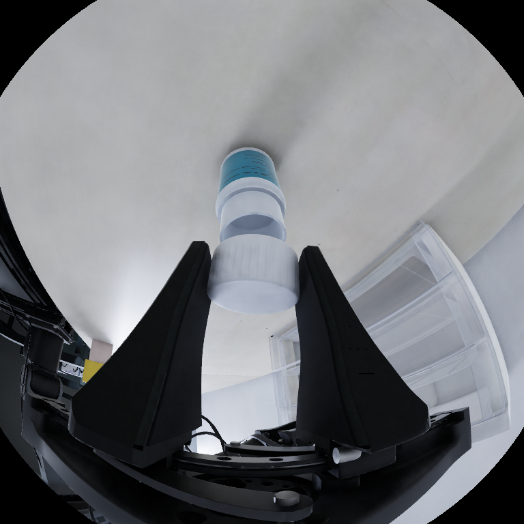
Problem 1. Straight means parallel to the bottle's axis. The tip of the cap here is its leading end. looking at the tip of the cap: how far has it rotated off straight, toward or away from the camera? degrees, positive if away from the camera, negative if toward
-6°
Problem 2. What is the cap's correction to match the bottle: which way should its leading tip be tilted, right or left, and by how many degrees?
Left, 8 degrees
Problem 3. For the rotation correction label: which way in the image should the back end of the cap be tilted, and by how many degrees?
Right, 8°
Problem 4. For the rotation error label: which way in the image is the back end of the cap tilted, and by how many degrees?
Left, 8°
